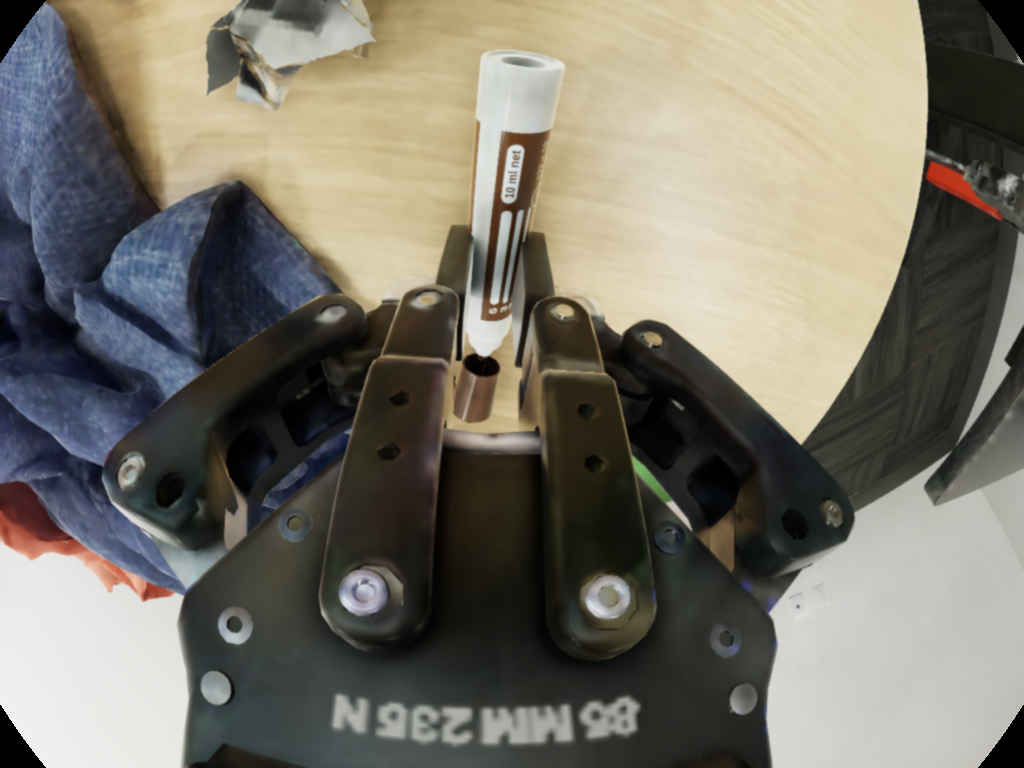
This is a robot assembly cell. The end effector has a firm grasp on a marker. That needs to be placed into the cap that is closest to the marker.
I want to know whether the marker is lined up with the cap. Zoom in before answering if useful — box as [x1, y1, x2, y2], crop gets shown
[440, 280, 550, 390]
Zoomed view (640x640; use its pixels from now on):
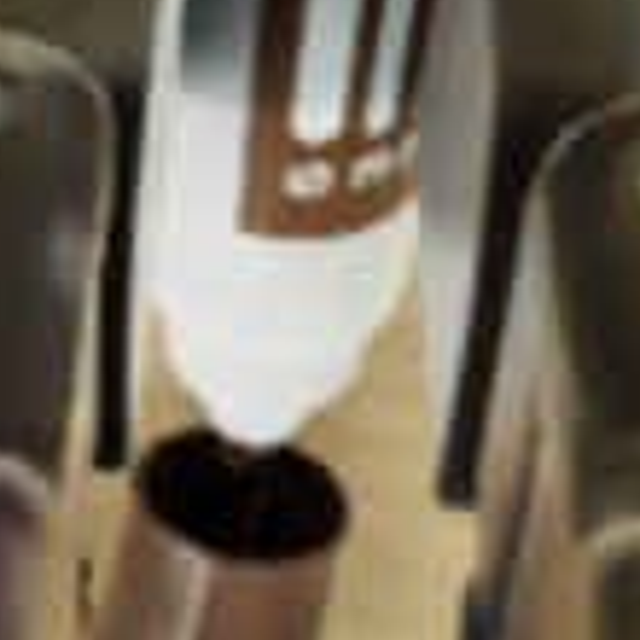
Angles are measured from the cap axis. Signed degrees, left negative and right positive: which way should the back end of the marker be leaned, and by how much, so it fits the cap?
+4.8°
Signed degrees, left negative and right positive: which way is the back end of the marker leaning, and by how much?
-4.8°
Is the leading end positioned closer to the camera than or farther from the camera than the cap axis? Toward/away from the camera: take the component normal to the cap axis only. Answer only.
Farther
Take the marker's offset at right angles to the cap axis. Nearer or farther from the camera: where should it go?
nearer
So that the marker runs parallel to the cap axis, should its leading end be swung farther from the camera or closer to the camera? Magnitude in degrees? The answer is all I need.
Closer, 18.5°
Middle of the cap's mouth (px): (241, 493)
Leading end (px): (254, 458)
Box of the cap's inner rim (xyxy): [140, 429, 341, 561]
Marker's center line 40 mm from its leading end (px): (306, 37)
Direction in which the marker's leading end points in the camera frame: [-0.12, 0.53, 0.84]
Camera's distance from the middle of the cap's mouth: 16.3 cm
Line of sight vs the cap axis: 53.2°
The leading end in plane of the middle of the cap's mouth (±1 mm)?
Yes
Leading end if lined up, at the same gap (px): (244, 483)
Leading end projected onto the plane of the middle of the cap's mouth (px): (252, 468)
